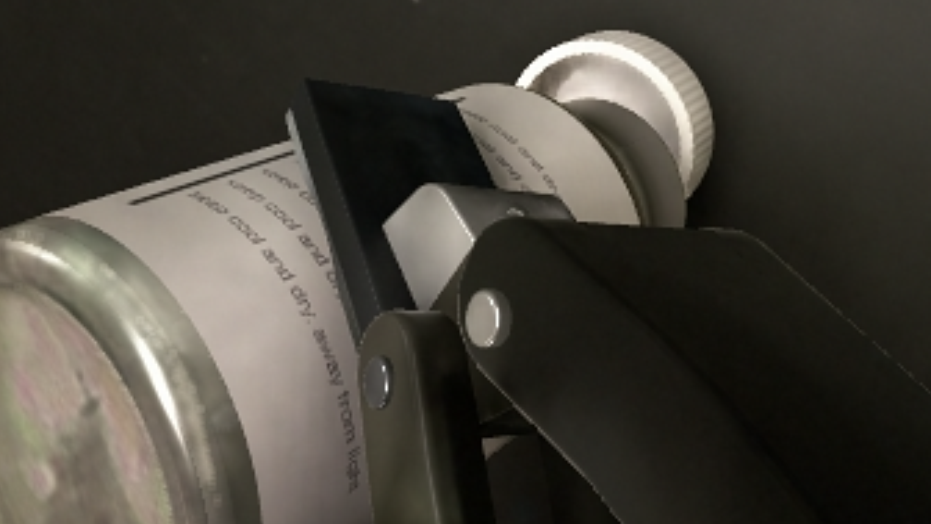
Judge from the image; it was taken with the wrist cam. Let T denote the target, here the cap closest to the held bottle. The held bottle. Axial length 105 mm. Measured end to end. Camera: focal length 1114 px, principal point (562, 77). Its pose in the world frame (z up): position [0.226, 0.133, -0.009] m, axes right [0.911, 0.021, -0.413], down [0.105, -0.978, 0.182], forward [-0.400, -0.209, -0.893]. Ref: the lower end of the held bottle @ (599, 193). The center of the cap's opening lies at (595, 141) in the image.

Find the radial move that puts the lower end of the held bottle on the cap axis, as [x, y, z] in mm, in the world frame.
[-7.9, 4.6, 0.0]
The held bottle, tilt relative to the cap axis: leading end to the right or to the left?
Right
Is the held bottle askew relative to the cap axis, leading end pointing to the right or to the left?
Right
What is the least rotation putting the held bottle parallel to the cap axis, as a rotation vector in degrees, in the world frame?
[-1, 10, 0]
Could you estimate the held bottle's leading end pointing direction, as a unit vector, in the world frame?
[0.17, 0.02, -0.99]
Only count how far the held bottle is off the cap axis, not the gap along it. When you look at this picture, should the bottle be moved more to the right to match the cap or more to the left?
left
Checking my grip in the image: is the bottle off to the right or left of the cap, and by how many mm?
Right, 7.8 mm
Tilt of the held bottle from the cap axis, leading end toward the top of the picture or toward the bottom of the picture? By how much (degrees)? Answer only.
1° up
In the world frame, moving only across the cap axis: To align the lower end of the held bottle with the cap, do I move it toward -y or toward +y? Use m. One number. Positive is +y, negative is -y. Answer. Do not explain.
0.0046
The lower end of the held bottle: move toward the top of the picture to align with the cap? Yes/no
Yes
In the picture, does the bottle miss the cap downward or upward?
It misses downward in the picture.
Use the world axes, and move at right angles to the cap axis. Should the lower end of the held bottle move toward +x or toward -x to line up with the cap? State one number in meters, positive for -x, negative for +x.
0.0079
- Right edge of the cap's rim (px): (681, 151)
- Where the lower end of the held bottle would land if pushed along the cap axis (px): (632, 169)
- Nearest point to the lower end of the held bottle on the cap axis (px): (559, 162)
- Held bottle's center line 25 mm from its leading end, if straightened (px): (538, 236)
